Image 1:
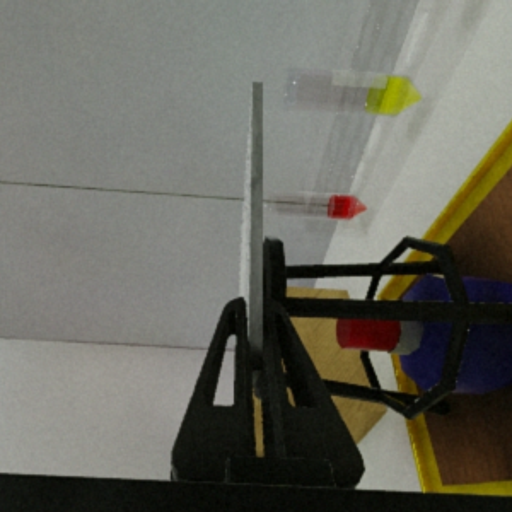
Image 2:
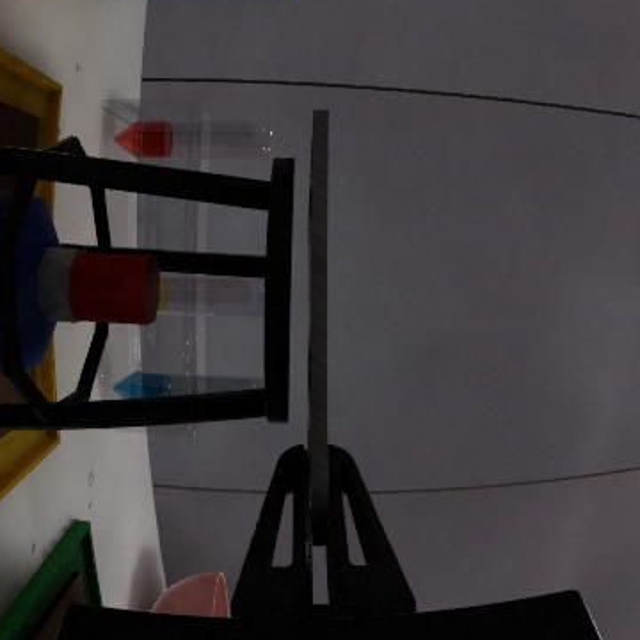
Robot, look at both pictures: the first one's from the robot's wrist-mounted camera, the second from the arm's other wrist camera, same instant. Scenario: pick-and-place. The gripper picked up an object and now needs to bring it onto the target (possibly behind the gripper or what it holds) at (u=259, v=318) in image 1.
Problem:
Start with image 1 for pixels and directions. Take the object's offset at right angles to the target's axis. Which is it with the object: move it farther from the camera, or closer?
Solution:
Move it farther from the camera, 5.6 mm.

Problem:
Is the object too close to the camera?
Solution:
Yes.

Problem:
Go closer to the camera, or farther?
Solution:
Farther.

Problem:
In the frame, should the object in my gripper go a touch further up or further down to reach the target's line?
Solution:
down

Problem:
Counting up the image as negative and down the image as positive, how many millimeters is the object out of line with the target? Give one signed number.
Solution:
-22.7 mm
